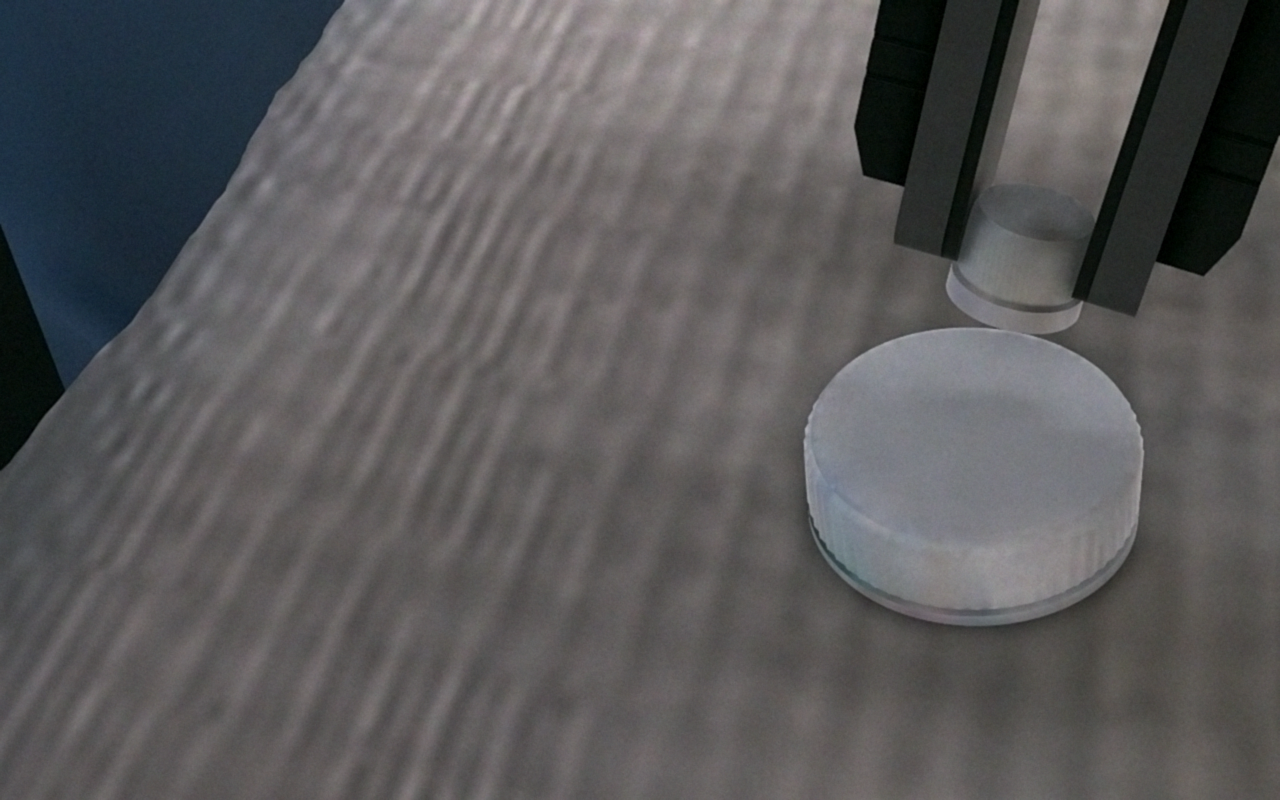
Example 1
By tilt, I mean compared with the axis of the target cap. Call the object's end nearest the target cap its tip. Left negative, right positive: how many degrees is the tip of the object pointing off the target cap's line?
-11.1°
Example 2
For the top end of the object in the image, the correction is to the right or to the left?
left
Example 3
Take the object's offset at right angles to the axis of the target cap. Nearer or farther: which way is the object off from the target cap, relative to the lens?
Nearer
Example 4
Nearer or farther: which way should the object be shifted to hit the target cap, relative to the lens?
Farther
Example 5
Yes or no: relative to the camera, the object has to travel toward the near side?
No
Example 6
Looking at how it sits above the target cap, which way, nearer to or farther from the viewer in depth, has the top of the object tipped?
Away from the viewer
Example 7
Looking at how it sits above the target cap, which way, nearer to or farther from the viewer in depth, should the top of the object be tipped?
Toward the viewer
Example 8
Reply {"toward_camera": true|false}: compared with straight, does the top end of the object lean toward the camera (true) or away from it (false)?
{"toward_camera": false}
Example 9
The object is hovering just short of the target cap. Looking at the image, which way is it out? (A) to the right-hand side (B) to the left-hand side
A
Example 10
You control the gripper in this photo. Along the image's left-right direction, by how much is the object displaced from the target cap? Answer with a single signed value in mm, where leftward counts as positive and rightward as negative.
-4.0 mm
